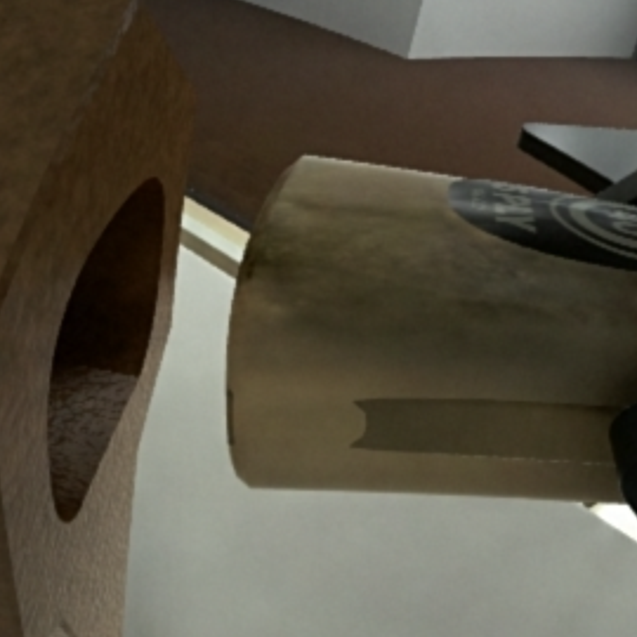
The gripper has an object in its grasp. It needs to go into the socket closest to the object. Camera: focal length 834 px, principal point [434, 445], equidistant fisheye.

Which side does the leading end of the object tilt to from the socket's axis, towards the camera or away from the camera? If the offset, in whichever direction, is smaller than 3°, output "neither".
Away
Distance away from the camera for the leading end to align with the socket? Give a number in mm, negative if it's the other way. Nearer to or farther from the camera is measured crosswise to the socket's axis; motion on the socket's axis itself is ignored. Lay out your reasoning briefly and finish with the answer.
Leading end at [262, 303], socket at [113, 332]
Gap along the axis ≈ 13.5 mm
Pushed straight in, it lands at [121, 277]
Its miss has a component of 2.6 px towards the camera
Scale that way ≈ 2.51 px/mm
Offset = 2.6 / 2.51 = 1.0 mm
Final answer: 1.0
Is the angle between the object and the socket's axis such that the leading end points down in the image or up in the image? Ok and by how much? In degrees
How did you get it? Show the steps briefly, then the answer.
Leading end at [262, 303]
30 mm back along its center line: [586, 344]
If it were straight, that would be at [573, 368]
The difference has a component of 24.9 px up in the image
At about 10.58 px/mm, that's 24.9 / 10.58 = 2.4 mm
Its rear end leans asin(2.4 / 30) = 5° that way, so its leading end points down in the image
Final answer: 5° down
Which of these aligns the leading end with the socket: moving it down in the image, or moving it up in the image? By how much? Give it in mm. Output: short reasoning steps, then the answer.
Leading end at [262, 303], socket at [113, 332]
Gap along the axis ≈ 13.5 mm
Pushed straight in, it lands at [121, 277]
Its miss has a component of 55.8 px up in the image
Scale that way ≈ 10.76 px/mm
Offset = 55.8 / 10.76 = 5.2 mm
Final answer: 5.2 mm down
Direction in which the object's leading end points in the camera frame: [-0.99, -0.12, -0.04]
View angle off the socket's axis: 76°
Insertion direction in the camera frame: [-0.97, -0.19, -0.16]
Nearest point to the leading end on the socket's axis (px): [251, 358]
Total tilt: 8°
